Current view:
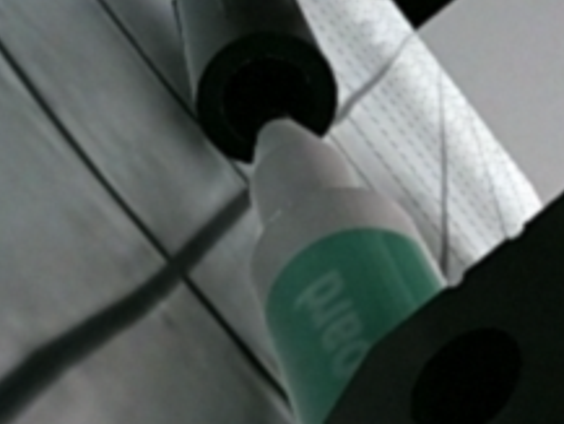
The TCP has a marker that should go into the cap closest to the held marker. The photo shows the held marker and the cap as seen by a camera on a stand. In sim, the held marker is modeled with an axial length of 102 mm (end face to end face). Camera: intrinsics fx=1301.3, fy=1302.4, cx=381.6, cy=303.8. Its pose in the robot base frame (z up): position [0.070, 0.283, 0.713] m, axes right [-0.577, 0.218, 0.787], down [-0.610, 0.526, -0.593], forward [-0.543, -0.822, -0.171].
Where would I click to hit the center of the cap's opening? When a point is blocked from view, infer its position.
x=268, y=102
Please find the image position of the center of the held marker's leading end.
x=273, y=126
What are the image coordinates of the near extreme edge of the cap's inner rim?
x=253, y=60
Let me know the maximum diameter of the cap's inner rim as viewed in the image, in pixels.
93 px
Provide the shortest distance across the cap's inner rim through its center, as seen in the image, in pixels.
85 px
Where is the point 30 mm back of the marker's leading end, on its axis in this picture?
x=342, y=278
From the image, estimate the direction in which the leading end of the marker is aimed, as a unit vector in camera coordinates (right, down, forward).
[-0.26, -0.55, 0.79]
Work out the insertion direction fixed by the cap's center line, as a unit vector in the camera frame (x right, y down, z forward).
[-0.22, -0.53, 0.82]
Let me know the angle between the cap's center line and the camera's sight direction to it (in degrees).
25°
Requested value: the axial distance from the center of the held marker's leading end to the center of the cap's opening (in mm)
7.6 mm
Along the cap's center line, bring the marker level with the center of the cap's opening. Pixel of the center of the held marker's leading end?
x=263, y=97
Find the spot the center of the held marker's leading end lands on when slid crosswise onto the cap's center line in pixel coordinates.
x=278, y=130
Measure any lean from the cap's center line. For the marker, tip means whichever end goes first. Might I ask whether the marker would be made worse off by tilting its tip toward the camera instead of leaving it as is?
Yes
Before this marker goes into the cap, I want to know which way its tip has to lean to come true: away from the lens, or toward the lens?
Away from the lens
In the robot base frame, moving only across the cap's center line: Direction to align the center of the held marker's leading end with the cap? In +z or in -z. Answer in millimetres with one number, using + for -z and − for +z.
-0.1
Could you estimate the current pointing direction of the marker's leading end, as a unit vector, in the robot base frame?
[0.06, -1.00, -0.02]
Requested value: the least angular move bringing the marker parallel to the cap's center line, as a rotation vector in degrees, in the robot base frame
[-1, 0, -3]
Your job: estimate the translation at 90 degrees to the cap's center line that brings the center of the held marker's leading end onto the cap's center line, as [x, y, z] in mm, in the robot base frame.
[-0.8, 0.0, 0.1]
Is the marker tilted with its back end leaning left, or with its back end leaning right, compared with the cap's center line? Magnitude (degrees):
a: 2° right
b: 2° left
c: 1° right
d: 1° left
a
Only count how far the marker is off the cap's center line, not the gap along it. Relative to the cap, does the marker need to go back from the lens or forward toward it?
Back from the lens, 0.7 mm.
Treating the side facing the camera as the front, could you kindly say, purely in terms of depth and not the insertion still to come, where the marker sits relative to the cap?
In front of it
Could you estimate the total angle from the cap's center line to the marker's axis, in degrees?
3°
